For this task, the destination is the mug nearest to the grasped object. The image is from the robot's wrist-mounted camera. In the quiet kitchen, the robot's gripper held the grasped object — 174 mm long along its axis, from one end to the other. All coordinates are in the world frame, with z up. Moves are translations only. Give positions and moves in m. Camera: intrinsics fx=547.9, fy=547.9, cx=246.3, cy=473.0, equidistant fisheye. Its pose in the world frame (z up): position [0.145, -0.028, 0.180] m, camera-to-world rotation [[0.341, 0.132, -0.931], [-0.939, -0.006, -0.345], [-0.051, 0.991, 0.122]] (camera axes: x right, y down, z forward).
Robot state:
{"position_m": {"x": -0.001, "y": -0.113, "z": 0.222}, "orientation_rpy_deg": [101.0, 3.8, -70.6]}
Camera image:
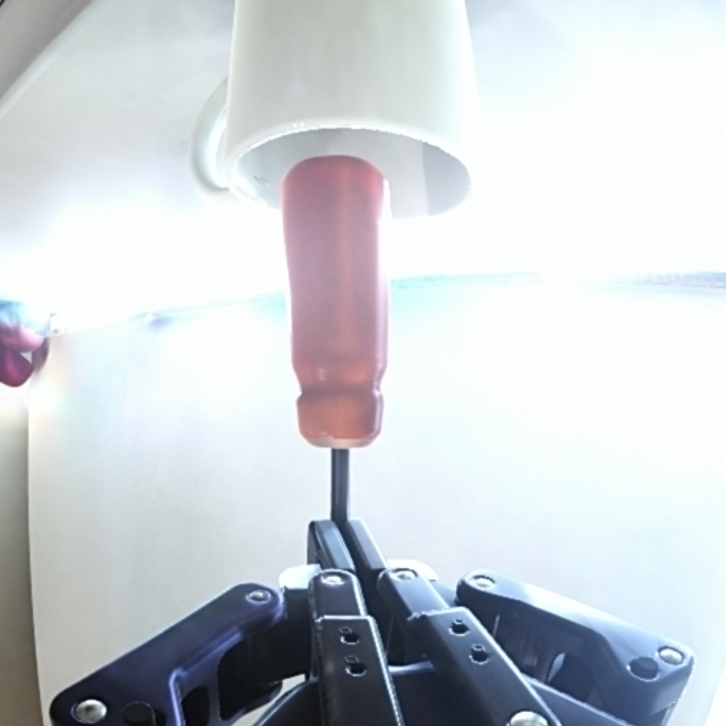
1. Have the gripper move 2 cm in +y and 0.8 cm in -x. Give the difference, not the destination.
{"x": -0.008, "y": 0.020, "z": 0.000}
